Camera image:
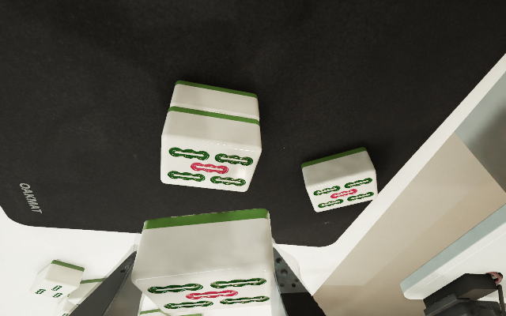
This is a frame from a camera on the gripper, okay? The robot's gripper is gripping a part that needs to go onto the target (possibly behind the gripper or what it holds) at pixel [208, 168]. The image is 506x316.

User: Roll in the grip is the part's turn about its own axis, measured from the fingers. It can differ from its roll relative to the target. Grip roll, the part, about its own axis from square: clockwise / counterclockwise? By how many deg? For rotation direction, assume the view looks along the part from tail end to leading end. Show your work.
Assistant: Across its leading end, its midline runs from (158, 241) to (271, 230)
Square in the fingers, that would run from (156, 237) to (271, 234)
So it's rolled about 8° counterclockwise
Answer: 8° counterclockwise
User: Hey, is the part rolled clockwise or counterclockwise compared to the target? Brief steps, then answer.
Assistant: Across its leading end, its midline runs from (158, 241) to (271, 230)
Matched to the target, that would run from (155, 230) to (268, 240)
So it's rolled about 21° counterclockwise
Answer: counterclockwise
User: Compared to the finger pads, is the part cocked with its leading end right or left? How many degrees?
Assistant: 0°
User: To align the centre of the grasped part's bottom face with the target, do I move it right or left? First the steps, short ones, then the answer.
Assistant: Leading end at (214, 236), target at (208, 168)
Gap along the axis ≈ 34.9 mm
Pushed straight on, it lands at (217, 168)
Its miss has a component of 9.4 px right
Scale that way ≈ 2.16 px/mm
Offset = 9.4 / 2.16 = 4.4 mm
Answer: left
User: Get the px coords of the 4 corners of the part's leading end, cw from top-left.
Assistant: (142, 218), (268, 205), (273, 250), (171, 259)
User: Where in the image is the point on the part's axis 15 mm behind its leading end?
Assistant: (212, 274)
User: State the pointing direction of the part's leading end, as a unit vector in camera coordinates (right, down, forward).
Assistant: [-0.04, -0.72, 0.70]
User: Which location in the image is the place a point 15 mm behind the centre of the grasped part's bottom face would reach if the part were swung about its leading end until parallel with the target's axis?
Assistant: (212, 274)
